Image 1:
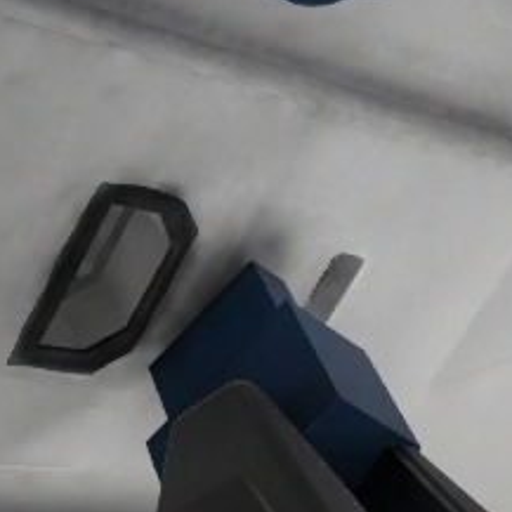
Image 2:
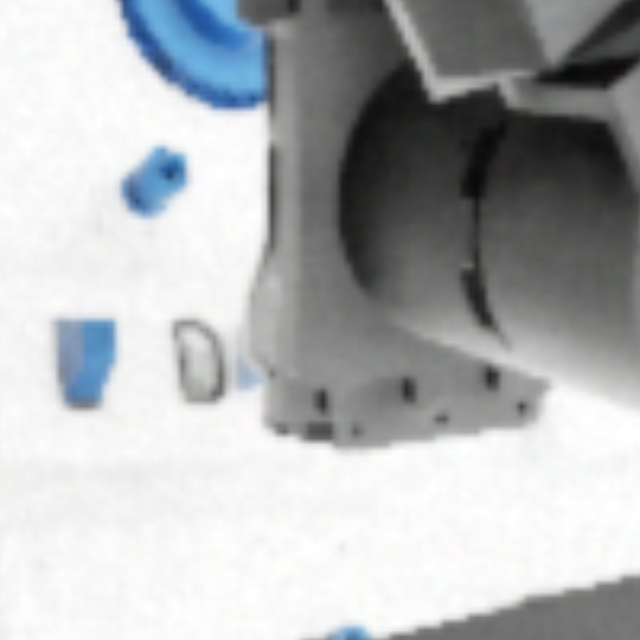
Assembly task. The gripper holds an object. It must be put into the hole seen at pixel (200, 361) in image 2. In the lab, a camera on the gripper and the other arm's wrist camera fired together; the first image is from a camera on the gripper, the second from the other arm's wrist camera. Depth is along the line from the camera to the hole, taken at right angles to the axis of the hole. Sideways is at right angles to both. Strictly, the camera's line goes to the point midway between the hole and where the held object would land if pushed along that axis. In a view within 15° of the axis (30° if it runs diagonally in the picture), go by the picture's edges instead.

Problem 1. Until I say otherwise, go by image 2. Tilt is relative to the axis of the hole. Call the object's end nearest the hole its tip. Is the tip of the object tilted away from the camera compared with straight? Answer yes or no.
yes

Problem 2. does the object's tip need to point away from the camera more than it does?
no

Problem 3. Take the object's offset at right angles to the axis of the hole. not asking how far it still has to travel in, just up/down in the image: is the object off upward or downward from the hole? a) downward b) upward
a

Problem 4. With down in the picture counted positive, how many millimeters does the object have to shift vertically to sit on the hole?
-7 mm

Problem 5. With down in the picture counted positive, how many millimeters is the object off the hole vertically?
7 mm

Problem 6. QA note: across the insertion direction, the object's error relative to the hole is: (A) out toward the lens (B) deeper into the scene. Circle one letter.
B

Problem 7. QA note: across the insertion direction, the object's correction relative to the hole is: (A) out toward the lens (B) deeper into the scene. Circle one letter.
A

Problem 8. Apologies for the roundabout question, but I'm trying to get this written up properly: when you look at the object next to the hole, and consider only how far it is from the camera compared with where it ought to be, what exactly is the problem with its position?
It's too far from the camera
